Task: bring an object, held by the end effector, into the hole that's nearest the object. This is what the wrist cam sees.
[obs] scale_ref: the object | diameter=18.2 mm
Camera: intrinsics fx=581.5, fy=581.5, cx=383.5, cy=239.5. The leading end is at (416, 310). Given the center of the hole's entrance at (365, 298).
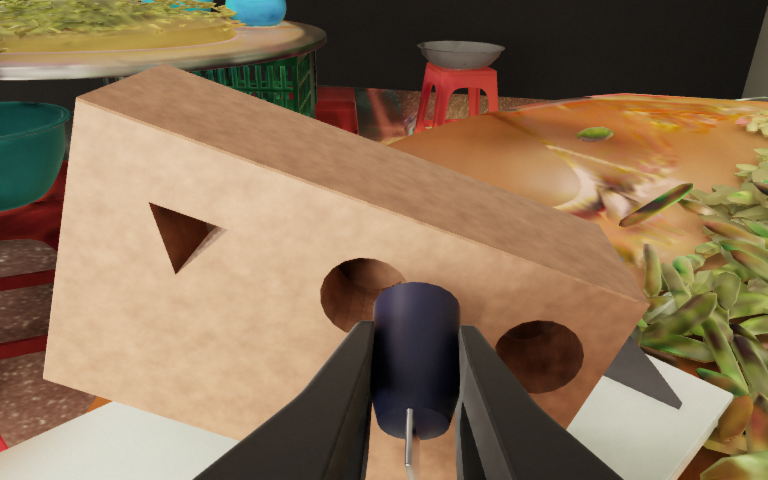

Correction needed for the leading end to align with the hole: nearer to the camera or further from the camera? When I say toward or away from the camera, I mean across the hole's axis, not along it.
Further
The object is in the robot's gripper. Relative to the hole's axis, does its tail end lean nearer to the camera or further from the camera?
Further
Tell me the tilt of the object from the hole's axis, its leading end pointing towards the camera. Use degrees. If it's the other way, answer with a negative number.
20
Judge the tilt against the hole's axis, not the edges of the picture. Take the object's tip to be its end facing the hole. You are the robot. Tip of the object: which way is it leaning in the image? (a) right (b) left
b
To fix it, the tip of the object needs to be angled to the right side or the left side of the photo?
It needs to be angled to the right side.
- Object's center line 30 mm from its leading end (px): (412, 446)
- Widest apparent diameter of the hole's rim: 93 px
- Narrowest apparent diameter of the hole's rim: 79 px
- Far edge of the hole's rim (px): (362, 337)
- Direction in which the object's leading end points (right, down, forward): [0.06, -0.72, 0.70]
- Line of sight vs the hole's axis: 32 deg
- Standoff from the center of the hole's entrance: 4 mm
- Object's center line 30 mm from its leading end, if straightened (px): (413, 408)
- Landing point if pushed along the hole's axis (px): (417, 300)
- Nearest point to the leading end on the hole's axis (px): (364, 308)
